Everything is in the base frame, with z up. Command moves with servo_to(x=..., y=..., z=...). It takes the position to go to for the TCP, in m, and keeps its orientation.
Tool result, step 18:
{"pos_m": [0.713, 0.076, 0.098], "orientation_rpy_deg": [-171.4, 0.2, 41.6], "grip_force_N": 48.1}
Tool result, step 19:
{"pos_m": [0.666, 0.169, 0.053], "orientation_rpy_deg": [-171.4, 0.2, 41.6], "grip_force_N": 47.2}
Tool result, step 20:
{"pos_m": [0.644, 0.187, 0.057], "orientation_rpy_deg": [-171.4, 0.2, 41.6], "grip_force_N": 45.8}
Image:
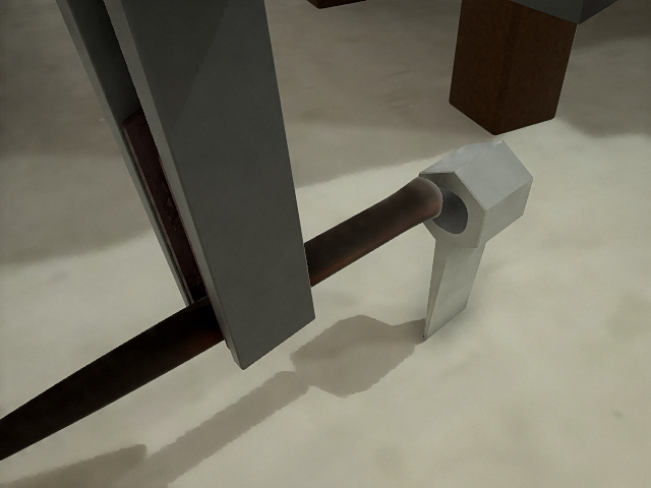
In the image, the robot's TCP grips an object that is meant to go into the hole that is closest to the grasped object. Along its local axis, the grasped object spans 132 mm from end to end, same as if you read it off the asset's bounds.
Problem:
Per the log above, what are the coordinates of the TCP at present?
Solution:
[0.644, 0.187, 0.057]

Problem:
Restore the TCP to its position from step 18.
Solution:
servo_to(x=0.713, y=0.076, z=0.098)

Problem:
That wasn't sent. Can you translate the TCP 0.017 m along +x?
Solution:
servo_to(x=0.661, y=0.187, z=0.057)
